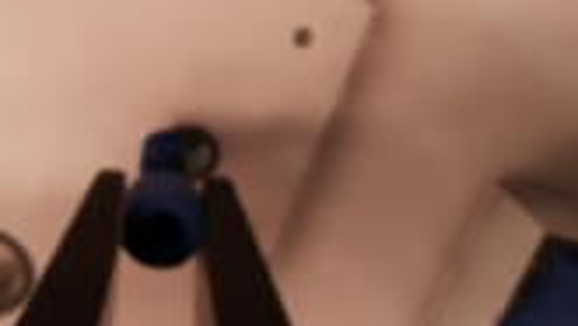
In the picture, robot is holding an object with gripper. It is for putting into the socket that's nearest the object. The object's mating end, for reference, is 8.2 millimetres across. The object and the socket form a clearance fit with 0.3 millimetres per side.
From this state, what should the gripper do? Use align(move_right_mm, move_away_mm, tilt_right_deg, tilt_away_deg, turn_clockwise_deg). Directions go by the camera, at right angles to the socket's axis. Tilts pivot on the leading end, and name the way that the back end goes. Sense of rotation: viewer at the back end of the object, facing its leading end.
align(4.6, 2.6, 0, 0, 0)
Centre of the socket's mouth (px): [187, 155]
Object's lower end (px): [163, 149]
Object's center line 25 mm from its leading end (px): [162, 224]
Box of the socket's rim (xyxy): [164, 134, 209, 175]
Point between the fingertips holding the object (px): [155, 187]
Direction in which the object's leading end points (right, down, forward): [-0.04, -0.29, 0.96]
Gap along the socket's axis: 3 mm
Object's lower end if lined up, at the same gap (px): [187, 161]
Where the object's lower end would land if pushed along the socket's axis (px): [163, 143]
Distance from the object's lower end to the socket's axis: 5 mm
